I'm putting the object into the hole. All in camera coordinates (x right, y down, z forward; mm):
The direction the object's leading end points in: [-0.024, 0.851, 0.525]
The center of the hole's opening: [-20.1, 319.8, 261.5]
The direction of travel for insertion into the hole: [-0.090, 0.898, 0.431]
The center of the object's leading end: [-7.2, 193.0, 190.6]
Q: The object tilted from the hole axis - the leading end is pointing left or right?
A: right
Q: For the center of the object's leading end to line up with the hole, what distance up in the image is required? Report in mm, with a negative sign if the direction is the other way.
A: 9.0
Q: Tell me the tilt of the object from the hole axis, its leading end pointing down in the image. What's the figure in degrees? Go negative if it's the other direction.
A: -6.0
